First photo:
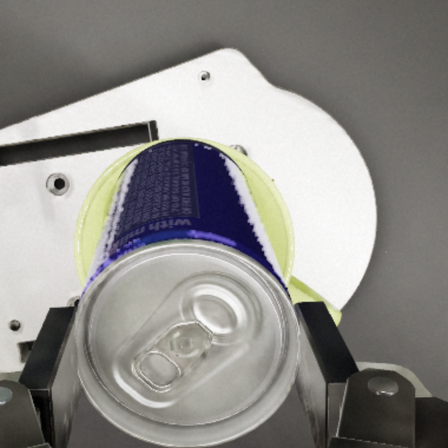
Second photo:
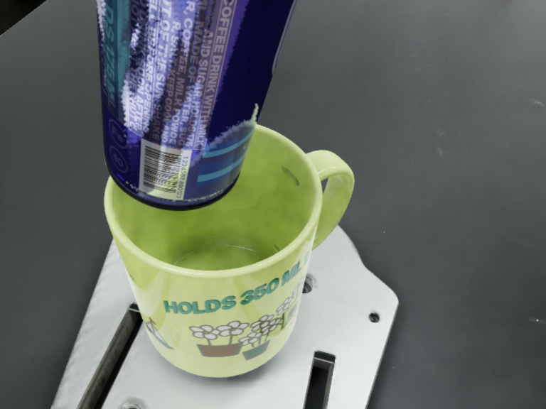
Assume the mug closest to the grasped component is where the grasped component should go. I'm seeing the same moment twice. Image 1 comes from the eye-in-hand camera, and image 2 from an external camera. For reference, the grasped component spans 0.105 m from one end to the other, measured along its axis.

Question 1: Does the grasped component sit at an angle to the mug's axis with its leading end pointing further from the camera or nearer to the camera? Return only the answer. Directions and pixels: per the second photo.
Further

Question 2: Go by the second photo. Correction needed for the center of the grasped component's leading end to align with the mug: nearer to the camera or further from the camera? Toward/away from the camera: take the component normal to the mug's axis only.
Nearer

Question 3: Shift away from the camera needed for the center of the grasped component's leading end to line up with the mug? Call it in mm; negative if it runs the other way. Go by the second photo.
-8.3

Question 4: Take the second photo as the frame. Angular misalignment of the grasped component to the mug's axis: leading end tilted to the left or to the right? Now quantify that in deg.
10.5 deg left
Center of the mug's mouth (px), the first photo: [184, 248]
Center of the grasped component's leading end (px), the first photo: [181, 206]
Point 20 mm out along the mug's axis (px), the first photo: [185, 256]
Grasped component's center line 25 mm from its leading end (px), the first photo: [182, 229]
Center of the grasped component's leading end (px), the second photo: [175, 155]
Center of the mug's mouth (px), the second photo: [216, 185]
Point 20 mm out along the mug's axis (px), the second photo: [214, 147]
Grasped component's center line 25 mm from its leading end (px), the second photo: [181, 109]
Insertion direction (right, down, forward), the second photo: [-0.06, 0.66, 0.75]
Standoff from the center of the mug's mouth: 9.6 mm
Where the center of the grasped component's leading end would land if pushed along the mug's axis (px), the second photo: [177, 173]
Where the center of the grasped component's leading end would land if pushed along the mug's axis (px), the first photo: [181, 204]

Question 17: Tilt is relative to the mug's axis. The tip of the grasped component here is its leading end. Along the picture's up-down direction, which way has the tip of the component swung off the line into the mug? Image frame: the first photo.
Upward
